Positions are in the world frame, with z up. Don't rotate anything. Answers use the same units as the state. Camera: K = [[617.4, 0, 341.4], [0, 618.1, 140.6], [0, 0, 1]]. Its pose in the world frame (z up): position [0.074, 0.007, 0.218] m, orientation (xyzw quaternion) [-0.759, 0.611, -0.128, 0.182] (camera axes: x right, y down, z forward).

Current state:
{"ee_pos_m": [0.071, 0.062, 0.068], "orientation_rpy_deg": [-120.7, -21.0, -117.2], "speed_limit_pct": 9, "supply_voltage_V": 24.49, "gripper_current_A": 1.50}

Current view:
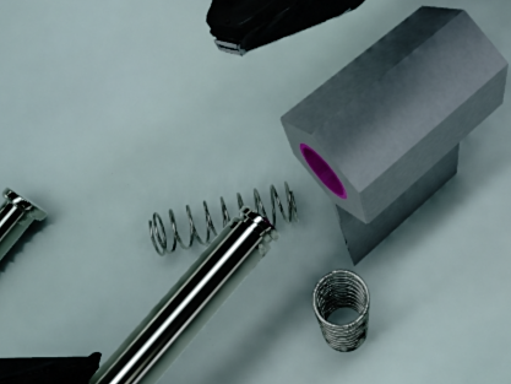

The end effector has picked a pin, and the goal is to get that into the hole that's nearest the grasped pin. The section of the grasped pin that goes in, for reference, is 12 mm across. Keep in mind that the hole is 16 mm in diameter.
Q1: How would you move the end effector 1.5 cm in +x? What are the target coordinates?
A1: [0.086, 0.062, 0.068]
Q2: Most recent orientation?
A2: [-120.7, -21.0, -117.2]
